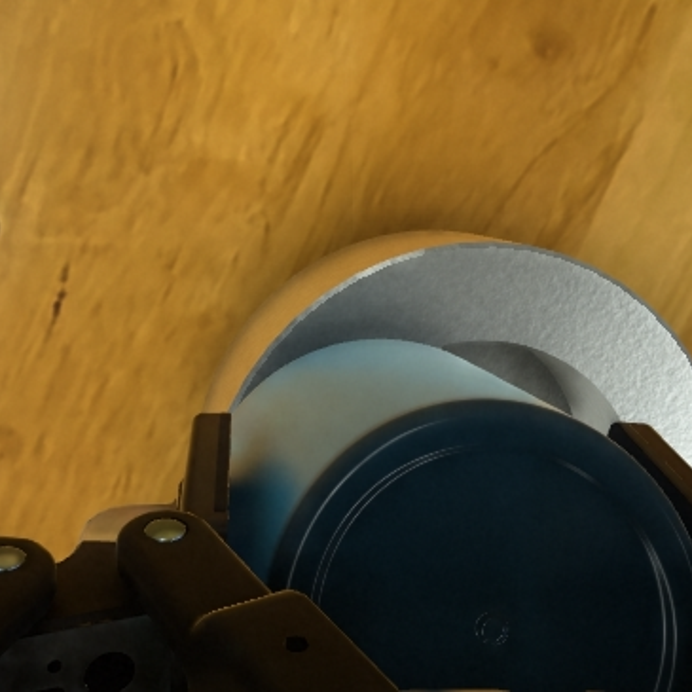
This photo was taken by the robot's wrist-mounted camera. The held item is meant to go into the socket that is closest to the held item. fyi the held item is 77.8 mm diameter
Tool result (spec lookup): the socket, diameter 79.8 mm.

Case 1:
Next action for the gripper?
Swing the held item's tail end 5° to the right and 13° toward the bottom of the picture, pivoting on its leading end. Move the held item 26.0 mm to the right and 4.3 mm toward the bottom of the picture. Then push it straight in.
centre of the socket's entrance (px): (475, 512)
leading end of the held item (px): (381, 526)
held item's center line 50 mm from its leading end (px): (433, 575)
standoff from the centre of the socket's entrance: 15.8 mm
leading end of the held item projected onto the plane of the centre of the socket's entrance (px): (364, 500)
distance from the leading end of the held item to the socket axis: 26.3 mm
